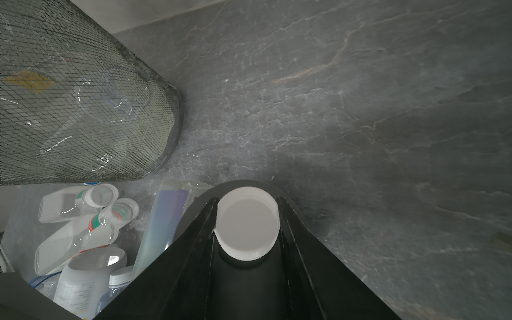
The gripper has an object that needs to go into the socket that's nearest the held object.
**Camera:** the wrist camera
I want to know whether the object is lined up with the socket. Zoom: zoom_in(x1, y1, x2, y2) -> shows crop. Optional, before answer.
zoom_in(190, 170, 340, 320)
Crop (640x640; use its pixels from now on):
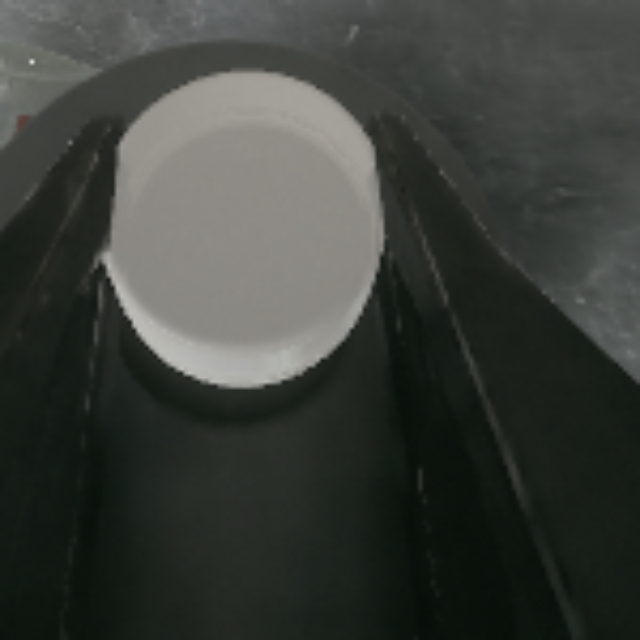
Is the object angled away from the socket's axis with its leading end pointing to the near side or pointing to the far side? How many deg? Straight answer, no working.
Far side, 2°
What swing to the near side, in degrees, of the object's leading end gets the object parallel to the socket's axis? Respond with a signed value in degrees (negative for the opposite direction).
+2
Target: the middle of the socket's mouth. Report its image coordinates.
(236, 272)
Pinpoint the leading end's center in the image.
(246, 234)
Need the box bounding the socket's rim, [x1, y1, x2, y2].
[105, 155, 361, 426]
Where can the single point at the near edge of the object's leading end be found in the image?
(226, 386)
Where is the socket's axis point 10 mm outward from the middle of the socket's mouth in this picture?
(239, 250)
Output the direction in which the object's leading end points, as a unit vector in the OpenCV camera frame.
[-0.01, 0.69, 0.73]
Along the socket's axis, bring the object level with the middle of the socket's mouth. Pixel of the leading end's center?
(240, 274)
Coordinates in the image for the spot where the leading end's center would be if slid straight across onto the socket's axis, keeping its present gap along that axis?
(241, 232)
